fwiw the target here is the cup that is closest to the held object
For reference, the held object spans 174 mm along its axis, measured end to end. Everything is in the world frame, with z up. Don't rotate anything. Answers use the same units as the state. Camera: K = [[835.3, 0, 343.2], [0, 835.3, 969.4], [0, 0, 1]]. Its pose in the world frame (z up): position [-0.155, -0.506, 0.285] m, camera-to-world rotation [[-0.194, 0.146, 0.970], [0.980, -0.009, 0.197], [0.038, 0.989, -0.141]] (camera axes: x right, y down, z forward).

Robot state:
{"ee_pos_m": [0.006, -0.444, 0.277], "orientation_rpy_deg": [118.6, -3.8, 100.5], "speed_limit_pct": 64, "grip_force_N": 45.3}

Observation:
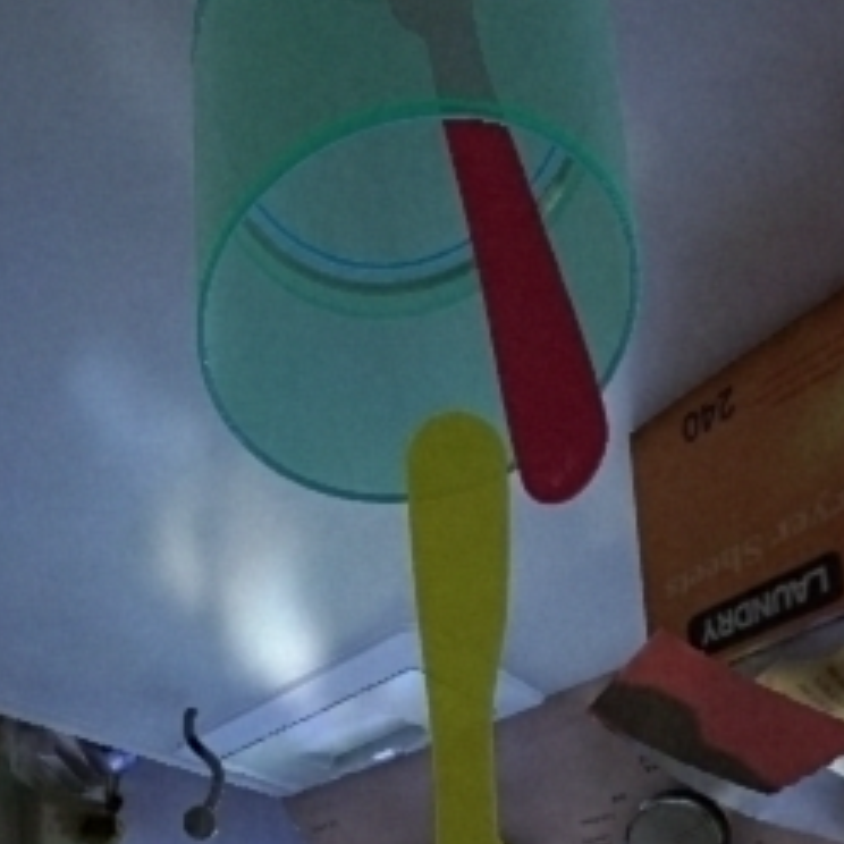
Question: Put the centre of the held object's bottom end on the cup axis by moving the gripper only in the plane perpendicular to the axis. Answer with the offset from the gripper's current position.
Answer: [-0.012, -0.012, 0.000]
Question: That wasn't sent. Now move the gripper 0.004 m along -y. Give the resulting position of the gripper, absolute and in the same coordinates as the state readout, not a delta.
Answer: [0.006, -0.448, 0.277]
